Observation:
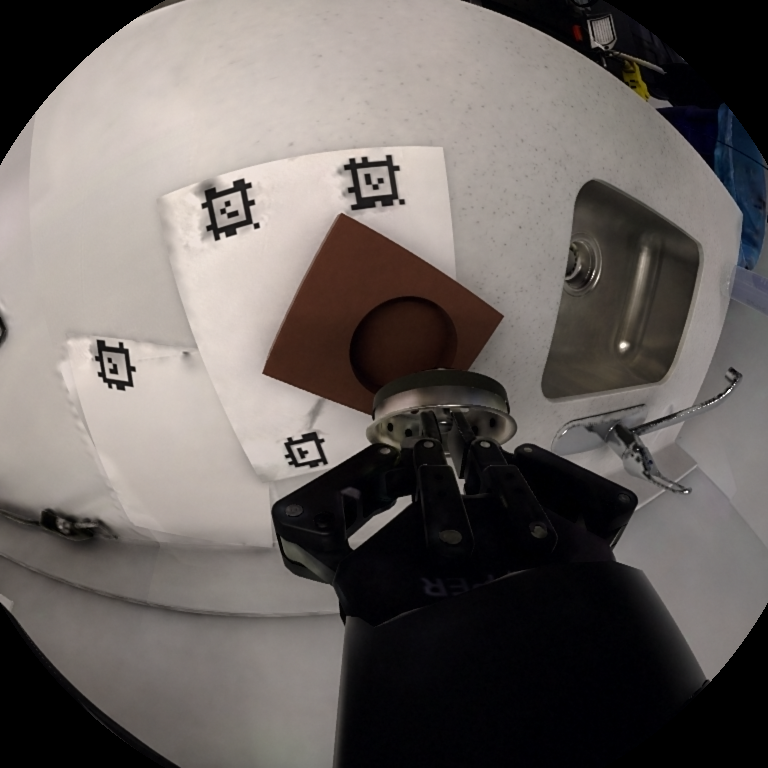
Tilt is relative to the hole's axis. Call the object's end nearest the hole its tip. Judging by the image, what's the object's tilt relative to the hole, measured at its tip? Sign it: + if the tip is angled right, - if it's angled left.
13°

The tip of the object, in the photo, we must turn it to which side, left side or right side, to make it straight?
left

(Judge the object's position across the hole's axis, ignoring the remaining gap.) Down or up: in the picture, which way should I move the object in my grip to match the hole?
up

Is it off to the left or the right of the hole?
right

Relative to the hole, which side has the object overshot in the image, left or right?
Right

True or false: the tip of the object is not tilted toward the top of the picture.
False
